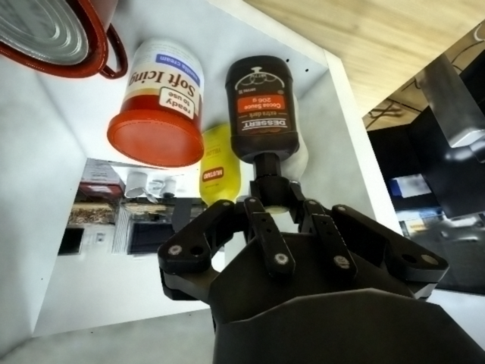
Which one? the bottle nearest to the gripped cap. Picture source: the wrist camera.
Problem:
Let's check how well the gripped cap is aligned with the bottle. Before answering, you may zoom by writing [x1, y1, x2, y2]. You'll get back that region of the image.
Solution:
[220, 140, 320, 240]
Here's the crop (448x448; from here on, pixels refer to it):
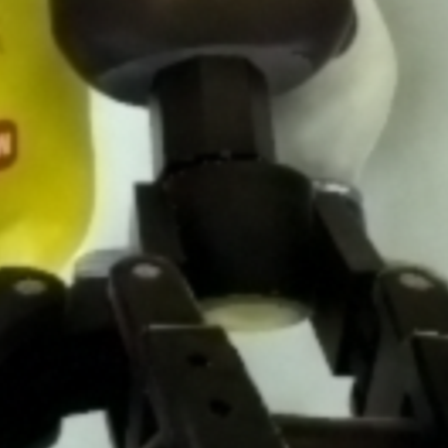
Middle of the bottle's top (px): (214, 176)
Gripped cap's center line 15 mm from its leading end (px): (238, 261)
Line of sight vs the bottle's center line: 68.3 degrees
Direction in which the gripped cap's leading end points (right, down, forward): [0.03, -0.91, 0.42]
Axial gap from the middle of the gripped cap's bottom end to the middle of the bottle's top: 4.7 mm
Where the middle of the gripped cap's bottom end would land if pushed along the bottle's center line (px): (233, 172)
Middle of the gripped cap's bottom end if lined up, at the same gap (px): (216, 196)
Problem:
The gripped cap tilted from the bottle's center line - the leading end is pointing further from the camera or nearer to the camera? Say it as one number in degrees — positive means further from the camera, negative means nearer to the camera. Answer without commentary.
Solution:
4.2
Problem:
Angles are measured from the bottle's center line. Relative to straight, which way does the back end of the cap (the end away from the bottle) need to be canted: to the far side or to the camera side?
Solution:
Far side
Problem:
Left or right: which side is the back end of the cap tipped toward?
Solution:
Left
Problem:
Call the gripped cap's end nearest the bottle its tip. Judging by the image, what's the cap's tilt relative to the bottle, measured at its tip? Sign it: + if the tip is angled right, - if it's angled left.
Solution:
3.2°
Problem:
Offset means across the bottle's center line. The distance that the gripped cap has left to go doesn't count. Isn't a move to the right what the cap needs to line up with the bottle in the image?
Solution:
No
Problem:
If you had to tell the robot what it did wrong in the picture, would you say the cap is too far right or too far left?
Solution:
I'd say it's too far right.
